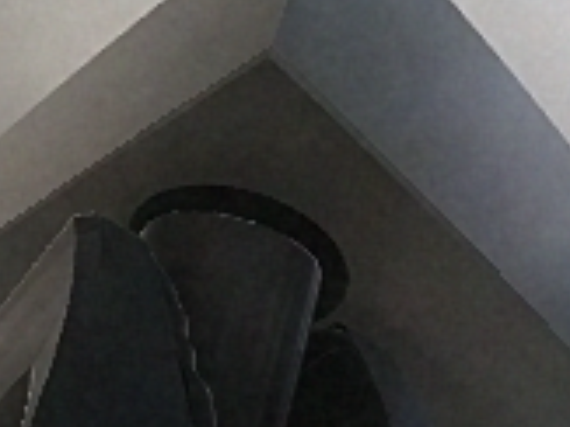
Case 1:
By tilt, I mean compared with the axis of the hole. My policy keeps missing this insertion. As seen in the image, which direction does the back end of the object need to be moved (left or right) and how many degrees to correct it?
Left, 2.4 degrees
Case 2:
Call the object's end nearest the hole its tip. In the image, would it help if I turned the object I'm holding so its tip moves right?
Yes
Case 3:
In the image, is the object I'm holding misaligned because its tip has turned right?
No
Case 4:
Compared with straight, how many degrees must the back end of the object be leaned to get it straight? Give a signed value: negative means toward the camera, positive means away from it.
-11.3°
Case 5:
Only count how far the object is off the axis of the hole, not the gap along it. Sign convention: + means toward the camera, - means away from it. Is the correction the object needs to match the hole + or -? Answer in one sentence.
The correction is -.
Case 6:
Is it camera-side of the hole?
Yes.
